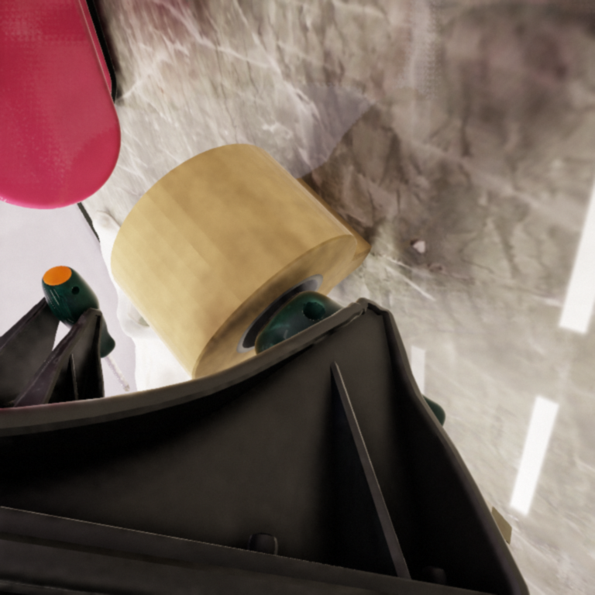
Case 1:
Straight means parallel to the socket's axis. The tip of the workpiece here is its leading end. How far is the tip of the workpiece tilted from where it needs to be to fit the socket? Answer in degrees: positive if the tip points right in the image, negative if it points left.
-4°
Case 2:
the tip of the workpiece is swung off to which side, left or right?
left
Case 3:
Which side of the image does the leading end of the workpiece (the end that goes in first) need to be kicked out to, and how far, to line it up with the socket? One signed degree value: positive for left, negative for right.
-4°
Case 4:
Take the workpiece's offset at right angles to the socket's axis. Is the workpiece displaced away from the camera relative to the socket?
No
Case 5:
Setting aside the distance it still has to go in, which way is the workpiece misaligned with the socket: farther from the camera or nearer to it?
Nearer
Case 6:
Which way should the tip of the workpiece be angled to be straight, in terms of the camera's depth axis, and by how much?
Away from the camera, 5°
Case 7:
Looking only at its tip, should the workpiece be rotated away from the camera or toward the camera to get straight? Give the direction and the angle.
Away from the camera, 5°
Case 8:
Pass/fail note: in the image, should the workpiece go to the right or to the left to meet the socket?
To the right
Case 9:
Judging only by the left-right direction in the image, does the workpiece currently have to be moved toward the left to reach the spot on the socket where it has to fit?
No
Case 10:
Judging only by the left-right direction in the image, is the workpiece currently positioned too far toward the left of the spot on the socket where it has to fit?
Yes
